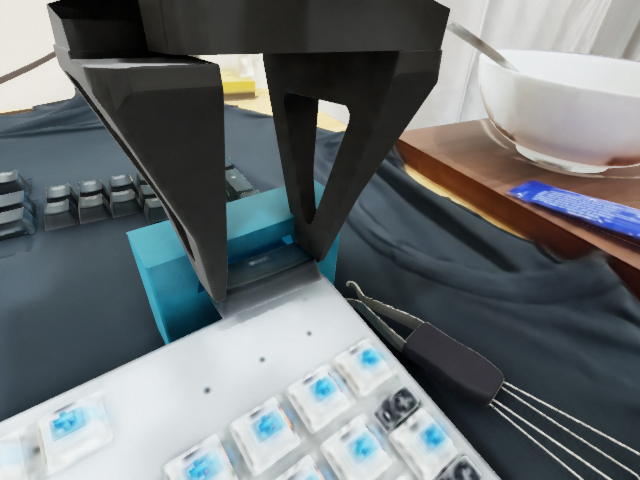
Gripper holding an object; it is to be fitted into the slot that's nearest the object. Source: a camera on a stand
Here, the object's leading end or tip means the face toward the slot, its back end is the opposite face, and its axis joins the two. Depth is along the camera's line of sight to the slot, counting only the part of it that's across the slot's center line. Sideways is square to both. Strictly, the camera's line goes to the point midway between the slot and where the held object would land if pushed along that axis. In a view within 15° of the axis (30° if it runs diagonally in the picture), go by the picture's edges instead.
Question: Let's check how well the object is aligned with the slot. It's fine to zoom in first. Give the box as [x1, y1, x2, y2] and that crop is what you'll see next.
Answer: [170, 150, 360, 340]
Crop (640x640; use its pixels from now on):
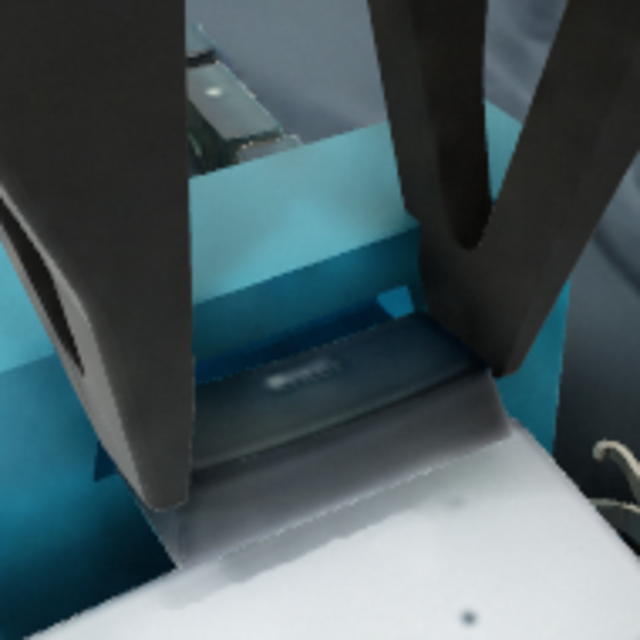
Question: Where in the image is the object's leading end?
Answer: (284, 376)
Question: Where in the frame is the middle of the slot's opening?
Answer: (268, 374)
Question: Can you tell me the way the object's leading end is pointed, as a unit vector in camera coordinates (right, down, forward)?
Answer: [-0.59, -0.49, 0.64]
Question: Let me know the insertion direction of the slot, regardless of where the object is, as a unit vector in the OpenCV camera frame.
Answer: [-0.60, -0.50, 0.63]
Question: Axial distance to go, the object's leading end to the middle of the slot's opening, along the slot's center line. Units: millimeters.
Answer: 1.0 mm
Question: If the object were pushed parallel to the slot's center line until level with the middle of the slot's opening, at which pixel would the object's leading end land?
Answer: (280, 371)
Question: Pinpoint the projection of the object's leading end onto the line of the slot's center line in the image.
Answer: (272, 379)
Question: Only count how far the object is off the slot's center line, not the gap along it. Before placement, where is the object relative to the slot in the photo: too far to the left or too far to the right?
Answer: It's too far to the right.
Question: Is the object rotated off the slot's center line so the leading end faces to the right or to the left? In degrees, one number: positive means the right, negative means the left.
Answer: 0
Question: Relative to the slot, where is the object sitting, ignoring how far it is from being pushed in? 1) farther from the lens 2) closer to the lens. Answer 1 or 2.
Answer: 1
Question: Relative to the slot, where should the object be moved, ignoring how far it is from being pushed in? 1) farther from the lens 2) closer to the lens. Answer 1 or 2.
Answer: 2
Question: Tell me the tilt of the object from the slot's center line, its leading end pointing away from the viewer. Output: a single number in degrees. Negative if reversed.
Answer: 1
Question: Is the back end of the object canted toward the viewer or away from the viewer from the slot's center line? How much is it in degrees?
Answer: 1° toward
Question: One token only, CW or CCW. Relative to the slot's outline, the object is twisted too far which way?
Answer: CW
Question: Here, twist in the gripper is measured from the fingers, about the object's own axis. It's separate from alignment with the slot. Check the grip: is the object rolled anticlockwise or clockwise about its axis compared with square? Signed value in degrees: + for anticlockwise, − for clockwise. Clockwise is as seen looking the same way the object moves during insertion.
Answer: -1
